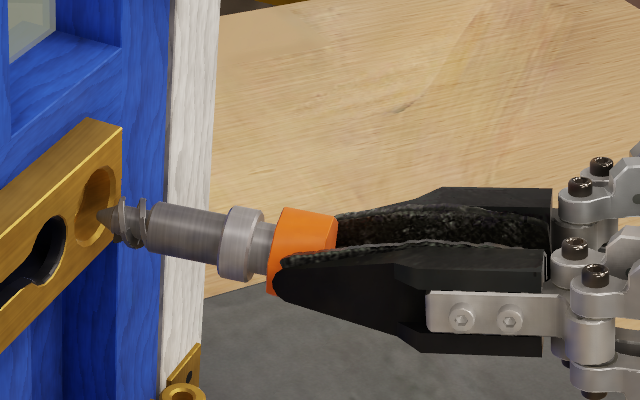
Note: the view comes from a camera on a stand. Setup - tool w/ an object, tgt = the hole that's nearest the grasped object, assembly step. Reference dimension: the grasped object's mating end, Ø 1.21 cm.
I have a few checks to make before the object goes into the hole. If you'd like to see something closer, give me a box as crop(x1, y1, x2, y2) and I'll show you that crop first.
crop(30, 80, 290, 340)
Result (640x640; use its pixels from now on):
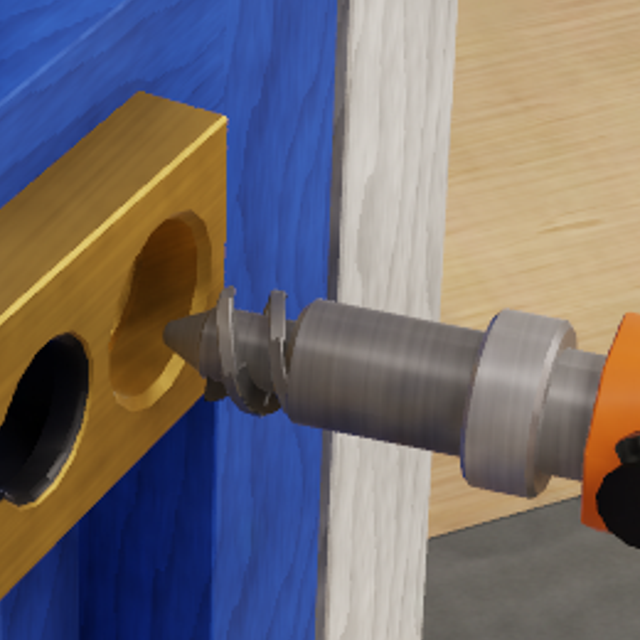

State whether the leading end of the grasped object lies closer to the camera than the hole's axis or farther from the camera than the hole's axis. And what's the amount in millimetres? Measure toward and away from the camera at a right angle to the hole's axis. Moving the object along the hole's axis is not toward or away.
0.2 mm closer

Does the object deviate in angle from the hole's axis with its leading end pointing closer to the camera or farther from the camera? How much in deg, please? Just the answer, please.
8° closer

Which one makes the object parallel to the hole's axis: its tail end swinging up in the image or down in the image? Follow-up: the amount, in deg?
6° down

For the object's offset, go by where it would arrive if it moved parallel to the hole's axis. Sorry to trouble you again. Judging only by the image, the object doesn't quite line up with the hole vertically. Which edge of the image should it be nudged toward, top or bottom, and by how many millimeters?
Top, 1.9 mm
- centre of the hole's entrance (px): (157, 309)
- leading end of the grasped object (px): (165, 332)
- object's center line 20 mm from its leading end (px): (368, 373)
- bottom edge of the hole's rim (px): (129, 400)
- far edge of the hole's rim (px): (194, 321)
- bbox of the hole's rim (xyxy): [110, 218, 202, 400]
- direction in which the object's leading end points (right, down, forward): [-0.97, -0.19, 0.14]
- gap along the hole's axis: 1.5 mm
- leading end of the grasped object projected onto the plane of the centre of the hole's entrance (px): (151, 328)
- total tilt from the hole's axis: 9°
